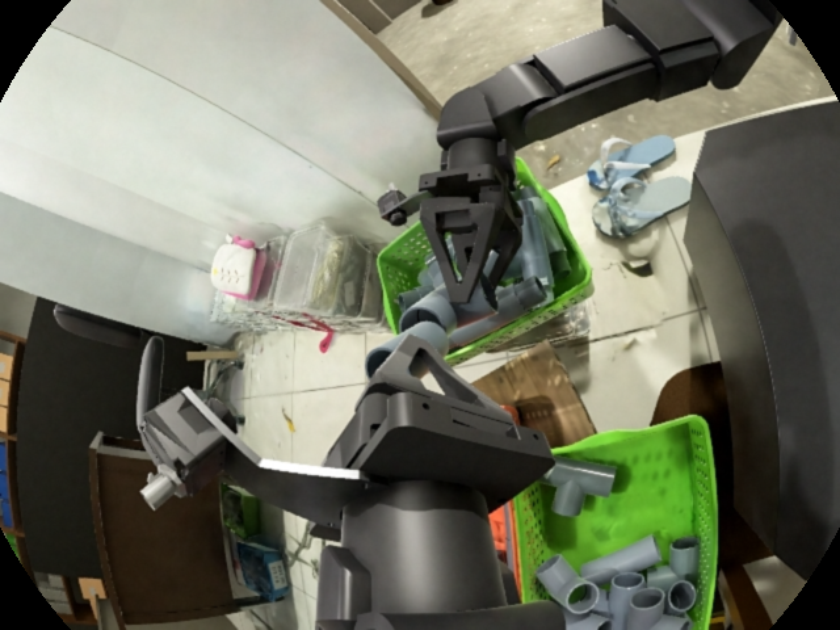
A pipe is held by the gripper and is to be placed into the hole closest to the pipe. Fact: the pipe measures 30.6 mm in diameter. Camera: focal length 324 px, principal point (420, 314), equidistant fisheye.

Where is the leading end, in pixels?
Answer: (429, 342)

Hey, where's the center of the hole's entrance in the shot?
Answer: (421, 330)

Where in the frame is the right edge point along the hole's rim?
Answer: (443, 333)

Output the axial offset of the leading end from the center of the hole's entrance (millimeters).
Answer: 12.8

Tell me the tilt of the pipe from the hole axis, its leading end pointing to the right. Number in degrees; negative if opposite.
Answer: +5

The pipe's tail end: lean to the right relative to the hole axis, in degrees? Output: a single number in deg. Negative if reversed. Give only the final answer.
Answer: -5

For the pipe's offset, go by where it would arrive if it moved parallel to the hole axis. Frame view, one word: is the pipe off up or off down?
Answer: down

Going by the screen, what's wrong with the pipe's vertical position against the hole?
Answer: It's low
